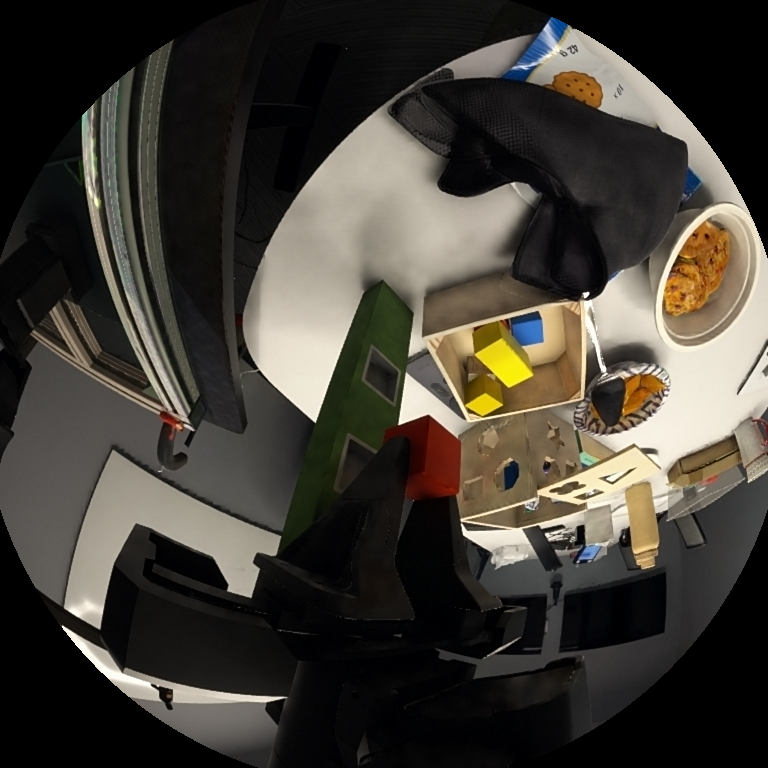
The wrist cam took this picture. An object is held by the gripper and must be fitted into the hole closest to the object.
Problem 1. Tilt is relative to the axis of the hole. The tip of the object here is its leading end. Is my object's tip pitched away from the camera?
Yes.
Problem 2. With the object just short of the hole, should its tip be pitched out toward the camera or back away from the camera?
Out toward the camera
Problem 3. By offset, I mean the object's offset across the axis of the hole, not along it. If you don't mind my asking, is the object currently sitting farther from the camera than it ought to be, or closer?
closer
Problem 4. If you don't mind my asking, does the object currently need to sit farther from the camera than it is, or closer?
farther
